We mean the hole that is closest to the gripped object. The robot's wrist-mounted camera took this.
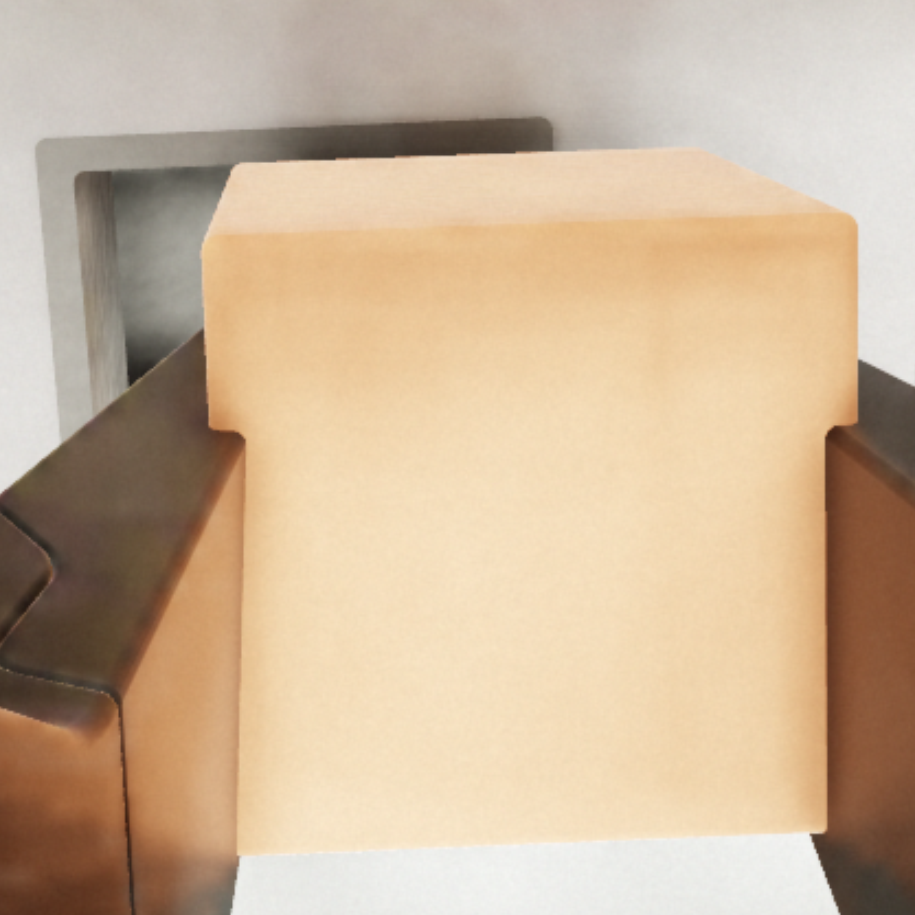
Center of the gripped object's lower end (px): (474, 383)
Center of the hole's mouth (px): (306, 371)
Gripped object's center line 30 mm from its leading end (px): (527, 514)
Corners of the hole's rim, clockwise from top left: (72, 171), (519, 152), (526, 560), (106, 577)
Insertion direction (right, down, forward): [0.00, -0.23, 0.97]
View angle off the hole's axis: 20°
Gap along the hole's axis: 11.6 mm
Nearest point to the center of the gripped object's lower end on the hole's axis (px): (303, 425)
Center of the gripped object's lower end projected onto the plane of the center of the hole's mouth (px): (462, 333)
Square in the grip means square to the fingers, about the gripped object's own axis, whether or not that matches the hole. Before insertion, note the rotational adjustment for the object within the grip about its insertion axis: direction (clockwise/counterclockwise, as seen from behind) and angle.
Clockwise, 2°
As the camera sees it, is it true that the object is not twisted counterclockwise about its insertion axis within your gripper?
No
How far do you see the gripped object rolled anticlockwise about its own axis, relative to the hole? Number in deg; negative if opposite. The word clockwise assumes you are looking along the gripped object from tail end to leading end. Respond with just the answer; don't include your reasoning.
-1
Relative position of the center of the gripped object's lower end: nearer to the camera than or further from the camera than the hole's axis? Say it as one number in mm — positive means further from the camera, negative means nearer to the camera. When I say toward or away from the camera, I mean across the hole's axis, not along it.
-2.1
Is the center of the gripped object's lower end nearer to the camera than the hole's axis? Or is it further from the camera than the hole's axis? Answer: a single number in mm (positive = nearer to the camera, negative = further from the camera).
2.1
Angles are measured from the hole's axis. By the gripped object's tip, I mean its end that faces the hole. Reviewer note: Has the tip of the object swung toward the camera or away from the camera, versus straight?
The tip has swung 6° away from the camera.
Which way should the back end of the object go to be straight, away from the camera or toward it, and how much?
Away from the camera, 6 degrees.
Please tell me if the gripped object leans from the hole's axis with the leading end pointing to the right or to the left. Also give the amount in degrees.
Left, 1°
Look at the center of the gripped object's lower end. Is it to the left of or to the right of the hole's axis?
Right
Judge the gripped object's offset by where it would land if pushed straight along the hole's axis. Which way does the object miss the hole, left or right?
right
